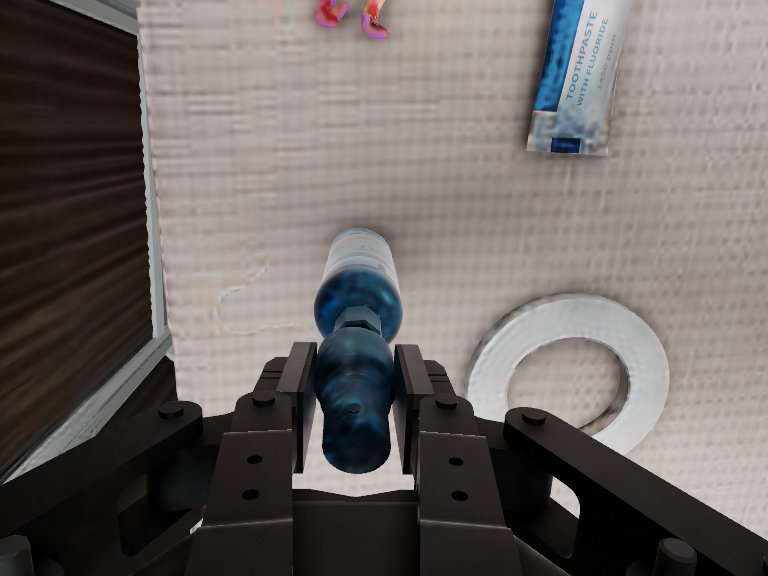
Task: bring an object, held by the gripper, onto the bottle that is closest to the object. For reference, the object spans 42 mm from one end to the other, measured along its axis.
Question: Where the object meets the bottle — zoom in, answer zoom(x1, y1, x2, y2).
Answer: zoom(230, 250, 480, 500)
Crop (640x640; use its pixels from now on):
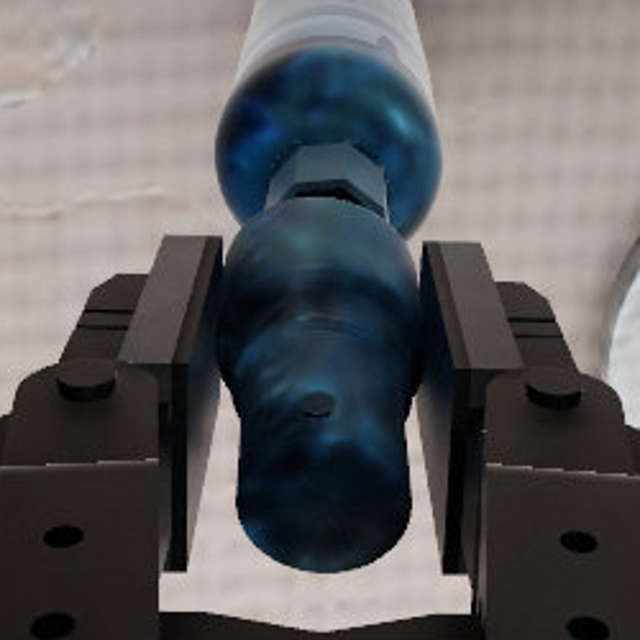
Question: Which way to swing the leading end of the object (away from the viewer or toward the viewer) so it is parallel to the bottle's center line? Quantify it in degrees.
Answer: Away, 8 degrees
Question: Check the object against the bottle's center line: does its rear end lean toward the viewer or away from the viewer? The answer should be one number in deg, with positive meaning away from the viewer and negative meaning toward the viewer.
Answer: 8
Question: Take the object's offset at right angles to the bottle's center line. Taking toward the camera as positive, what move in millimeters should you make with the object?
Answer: -5 mm
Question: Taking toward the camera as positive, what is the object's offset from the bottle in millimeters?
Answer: 5 mm
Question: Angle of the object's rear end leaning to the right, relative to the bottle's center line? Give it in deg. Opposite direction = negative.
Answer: 1
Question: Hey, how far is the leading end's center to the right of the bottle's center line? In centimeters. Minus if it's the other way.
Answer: 0.0
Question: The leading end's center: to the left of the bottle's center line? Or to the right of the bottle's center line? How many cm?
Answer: 0.0 cm
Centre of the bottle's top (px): [326, 239]
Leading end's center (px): [320, 277]
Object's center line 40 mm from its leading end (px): [313, 495]
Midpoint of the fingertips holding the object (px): [321, 336]
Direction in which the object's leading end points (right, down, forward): [-0.03, -0.41, 0.91]
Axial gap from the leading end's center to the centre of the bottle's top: 2.3 cm
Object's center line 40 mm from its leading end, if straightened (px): [311, 450]
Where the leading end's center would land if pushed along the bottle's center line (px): [324, 209]
